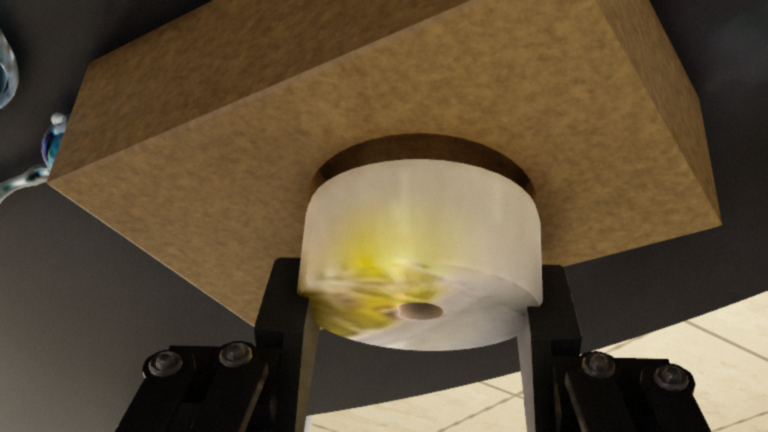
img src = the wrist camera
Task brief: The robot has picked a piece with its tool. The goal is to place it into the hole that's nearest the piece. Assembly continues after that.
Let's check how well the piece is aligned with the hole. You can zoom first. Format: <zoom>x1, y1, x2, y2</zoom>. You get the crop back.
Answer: <zoom>290, 12, 710, 432</zoom>
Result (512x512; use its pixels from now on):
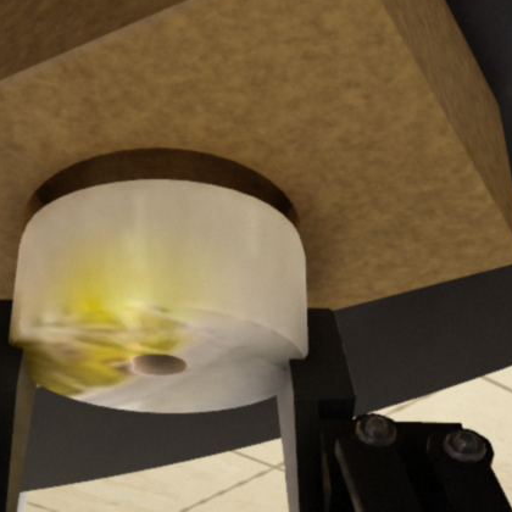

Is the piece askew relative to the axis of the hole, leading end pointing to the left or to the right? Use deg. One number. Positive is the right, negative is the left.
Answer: -1

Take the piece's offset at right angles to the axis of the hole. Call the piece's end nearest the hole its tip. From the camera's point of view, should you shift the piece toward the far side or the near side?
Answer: The far side

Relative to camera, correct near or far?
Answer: Far

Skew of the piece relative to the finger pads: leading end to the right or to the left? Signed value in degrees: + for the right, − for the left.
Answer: 0

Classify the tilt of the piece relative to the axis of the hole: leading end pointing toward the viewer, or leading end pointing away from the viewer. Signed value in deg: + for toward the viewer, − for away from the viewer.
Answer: 8

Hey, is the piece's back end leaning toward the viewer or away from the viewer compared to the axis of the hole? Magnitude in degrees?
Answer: Away, 8 degrees
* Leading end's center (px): (161, 249)
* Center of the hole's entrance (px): (160, 237)
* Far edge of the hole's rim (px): (157, 312)
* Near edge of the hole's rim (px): (165, 146)
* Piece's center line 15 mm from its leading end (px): (158, 344)
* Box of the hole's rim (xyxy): [22, 148, 301, 312]
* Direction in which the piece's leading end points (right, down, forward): [0.05, -0.89, 0.46]
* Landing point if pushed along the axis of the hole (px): (162, 224)
